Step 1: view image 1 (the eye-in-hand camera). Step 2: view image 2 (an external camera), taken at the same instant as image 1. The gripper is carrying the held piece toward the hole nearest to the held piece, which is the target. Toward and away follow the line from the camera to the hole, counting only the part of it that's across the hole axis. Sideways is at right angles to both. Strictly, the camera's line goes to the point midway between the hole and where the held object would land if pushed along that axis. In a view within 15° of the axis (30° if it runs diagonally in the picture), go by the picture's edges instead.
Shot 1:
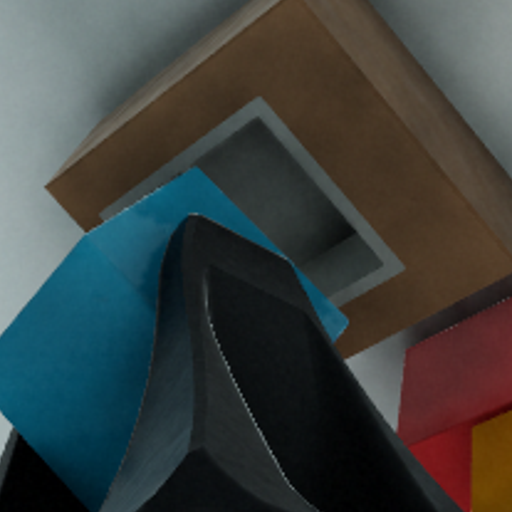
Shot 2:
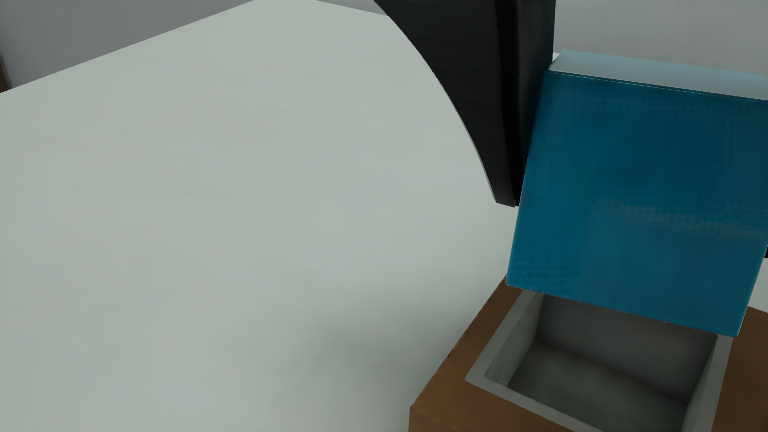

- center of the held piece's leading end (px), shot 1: [209, 304]
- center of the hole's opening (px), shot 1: [246, 240]
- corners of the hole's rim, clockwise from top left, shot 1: [116, 217], [257, 115], [385, 265], [236, 350]
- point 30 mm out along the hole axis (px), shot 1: [213, 321]
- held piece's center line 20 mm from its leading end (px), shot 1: [160, 348]
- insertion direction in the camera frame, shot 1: [0.29, -0.46, 0.84]
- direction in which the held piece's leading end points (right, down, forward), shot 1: [0.48, -0.30, 0.83]
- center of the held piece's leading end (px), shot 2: [616, 268]
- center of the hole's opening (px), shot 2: [605, 354]
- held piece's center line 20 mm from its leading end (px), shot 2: [639, 174]
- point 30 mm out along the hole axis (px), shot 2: [638, 246]
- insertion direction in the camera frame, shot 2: [-0.02, 0.82, 0.57]
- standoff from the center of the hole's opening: 22.8 mm
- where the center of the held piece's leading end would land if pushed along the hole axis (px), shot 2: [593, 347]
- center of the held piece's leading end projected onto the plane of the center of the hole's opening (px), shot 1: [234, 245]
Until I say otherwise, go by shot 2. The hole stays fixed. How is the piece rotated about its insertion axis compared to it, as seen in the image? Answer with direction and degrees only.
counterclockwise 12 degrees
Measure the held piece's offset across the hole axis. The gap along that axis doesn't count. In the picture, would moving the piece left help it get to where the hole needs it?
No
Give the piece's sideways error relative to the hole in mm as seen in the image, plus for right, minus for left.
-2.8 mm
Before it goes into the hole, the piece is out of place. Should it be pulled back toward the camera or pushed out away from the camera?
Pulled back
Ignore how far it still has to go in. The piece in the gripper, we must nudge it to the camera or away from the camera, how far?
To the camera, 0.8 mm.
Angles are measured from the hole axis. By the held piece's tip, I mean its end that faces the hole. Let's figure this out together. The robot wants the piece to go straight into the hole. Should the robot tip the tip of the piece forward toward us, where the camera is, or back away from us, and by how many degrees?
Back away from us, 14 degrees.
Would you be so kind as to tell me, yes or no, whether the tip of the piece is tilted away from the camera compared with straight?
No
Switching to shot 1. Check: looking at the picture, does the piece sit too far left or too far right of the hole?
Too far left
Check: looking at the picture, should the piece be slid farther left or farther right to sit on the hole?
Farther right
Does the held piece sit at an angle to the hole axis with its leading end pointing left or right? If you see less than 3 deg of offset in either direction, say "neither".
right
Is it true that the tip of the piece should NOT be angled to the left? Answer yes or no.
no
